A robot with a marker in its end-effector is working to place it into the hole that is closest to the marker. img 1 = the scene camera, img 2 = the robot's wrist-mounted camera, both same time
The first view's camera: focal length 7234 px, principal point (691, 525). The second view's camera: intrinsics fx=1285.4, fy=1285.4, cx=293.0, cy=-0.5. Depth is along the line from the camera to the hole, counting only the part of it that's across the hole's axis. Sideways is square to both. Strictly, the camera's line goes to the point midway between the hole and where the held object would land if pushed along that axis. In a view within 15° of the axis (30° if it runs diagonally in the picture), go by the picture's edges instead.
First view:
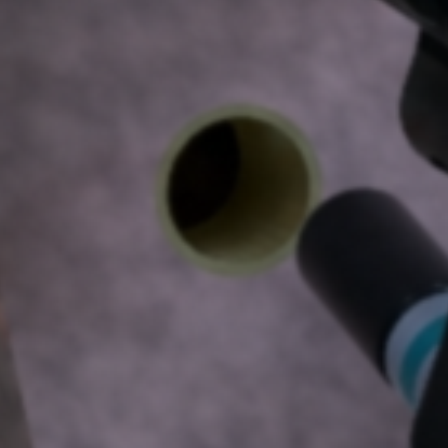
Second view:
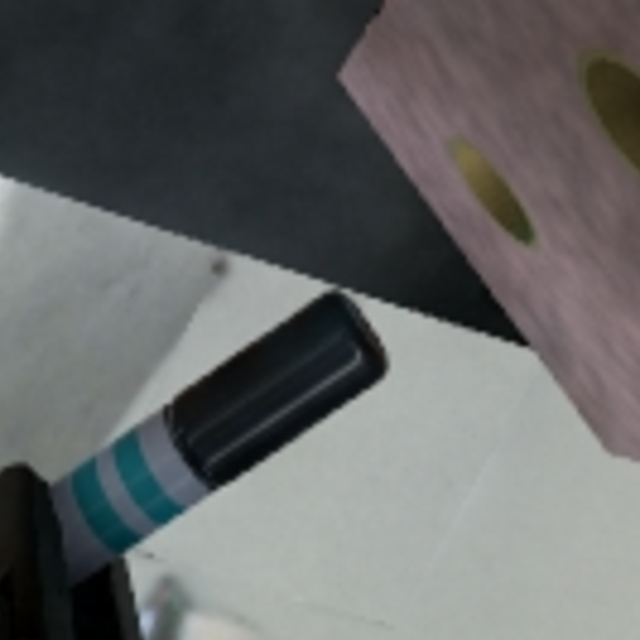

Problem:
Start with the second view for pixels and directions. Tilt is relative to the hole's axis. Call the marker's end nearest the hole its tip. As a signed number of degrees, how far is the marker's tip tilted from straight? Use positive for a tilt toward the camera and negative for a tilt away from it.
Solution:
+16°
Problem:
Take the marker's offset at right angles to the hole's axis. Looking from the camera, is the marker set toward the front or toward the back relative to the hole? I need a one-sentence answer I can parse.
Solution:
It is set toward the back.
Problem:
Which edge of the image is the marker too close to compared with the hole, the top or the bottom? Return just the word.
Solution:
bottom
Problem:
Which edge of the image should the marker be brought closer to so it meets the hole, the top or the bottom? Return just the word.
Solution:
top
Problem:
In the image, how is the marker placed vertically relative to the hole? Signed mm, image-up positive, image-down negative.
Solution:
-3.6 mm
